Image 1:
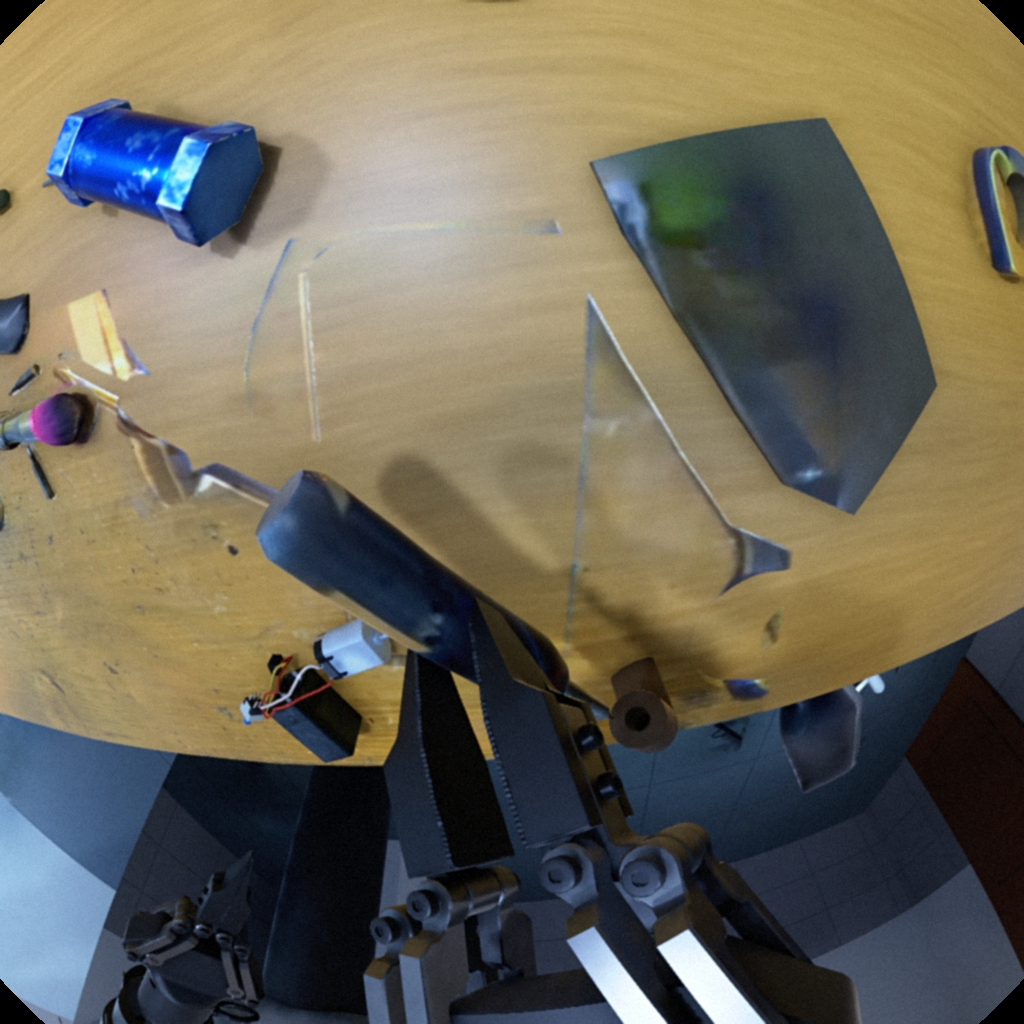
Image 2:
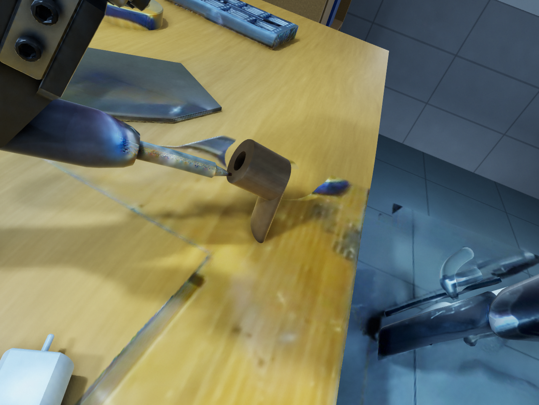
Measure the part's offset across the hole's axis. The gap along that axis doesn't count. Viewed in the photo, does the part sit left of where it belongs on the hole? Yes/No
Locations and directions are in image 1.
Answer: Yes

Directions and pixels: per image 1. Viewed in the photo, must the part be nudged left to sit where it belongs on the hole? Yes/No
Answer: No

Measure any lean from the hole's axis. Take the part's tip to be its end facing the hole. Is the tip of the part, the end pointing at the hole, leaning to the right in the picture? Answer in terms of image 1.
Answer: Yes

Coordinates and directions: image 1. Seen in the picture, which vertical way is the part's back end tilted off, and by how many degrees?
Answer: Up, 7°

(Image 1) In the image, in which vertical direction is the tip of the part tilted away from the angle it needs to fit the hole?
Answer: Down
